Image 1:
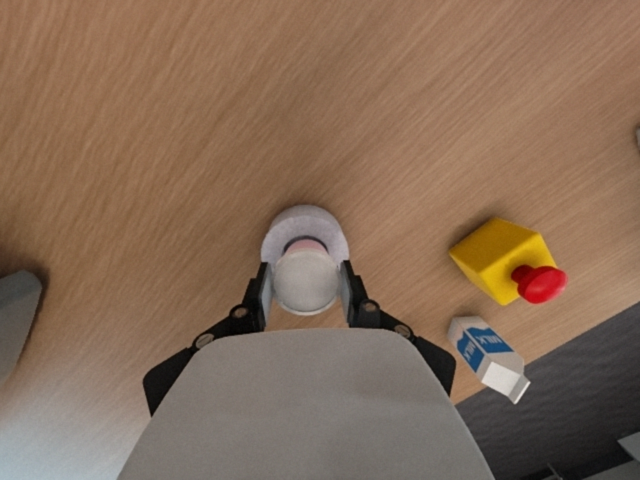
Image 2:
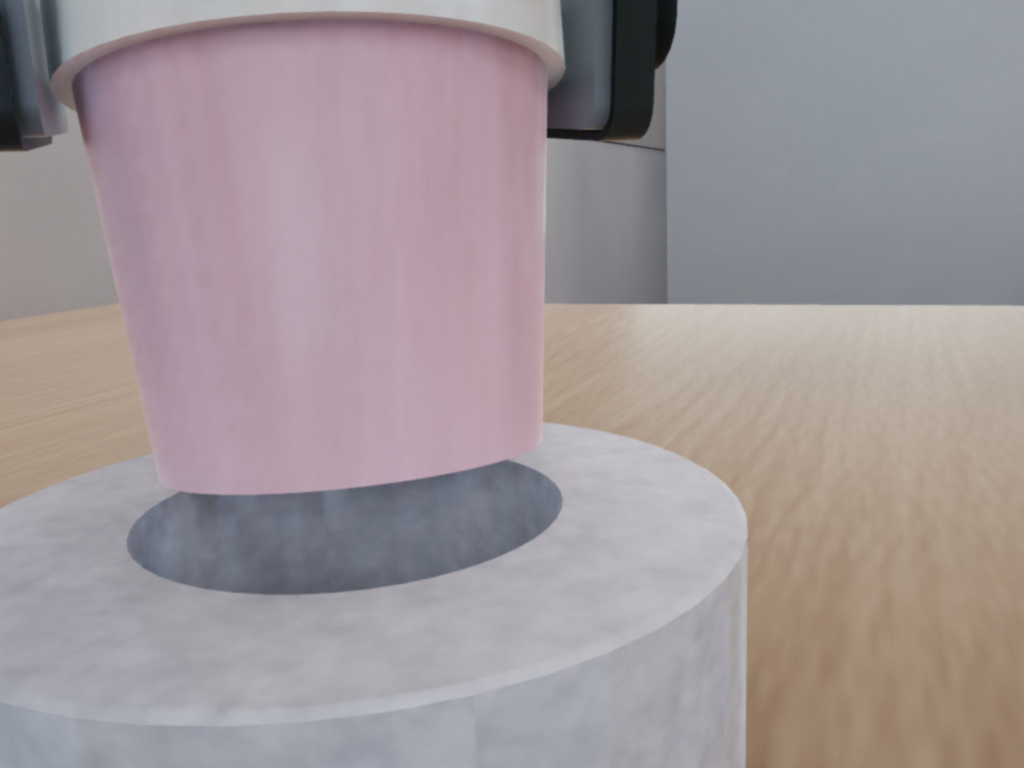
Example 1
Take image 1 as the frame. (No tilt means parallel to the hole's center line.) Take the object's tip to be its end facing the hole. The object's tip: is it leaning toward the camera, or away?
away
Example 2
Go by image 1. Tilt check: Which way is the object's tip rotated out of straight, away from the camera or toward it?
The tip is rotated 7° away from the camera.
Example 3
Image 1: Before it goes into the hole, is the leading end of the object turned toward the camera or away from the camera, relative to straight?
away
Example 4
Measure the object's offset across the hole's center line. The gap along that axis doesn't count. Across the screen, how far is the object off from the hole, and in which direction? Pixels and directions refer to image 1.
1 mm to the right
